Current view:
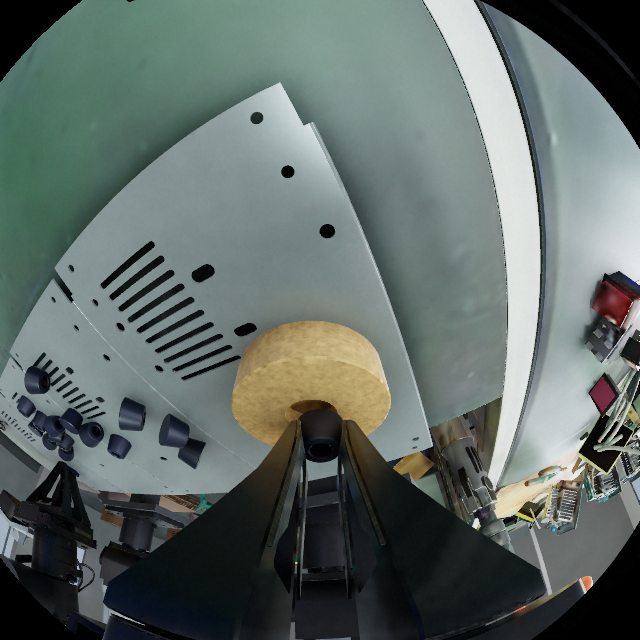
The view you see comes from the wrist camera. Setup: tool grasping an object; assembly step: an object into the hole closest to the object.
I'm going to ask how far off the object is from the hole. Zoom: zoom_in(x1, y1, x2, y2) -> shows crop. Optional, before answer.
zoom_in(250, 380, 370, 500)
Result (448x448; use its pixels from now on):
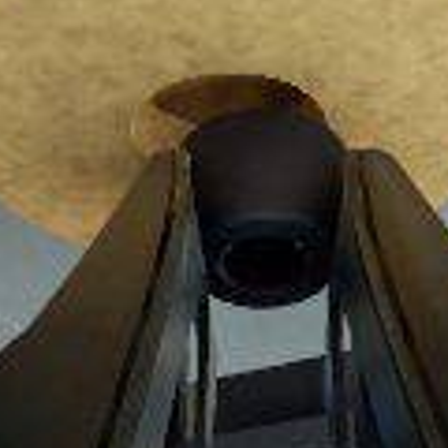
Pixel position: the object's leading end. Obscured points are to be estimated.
(260, 172)
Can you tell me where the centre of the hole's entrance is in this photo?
(229, 132)
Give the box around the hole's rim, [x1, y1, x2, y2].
[131, 73, 327, 183]
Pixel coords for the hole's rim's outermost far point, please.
(232, 183)
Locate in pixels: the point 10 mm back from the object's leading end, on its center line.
(263, 245)
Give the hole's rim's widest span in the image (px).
195
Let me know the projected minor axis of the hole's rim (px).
110
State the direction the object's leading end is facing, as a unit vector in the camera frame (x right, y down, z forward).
[-0.03, -0.38, 0.92]
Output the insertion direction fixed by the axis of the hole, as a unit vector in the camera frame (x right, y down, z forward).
[-0.05, -0.58, 0.82]
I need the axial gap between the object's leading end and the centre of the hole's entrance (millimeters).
3.1
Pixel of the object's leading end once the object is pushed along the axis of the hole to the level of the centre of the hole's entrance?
(259, 147)
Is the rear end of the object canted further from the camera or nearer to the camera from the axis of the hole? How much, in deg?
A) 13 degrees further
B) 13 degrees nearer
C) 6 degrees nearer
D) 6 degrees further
B
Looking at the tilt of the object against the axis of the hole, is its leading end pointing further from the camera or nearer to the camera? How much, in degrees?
13 degrees further
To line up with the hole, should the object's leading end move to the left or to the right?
Left
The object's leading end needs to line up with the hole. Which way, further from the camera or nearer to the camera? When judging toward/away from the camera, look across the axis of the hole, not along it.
Nearer
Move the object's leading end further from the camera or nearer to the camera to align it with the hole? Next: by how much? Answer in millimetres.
3.0 mm nearer
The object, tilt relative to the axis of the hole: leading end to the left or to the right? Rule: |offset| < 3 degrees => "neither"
neither
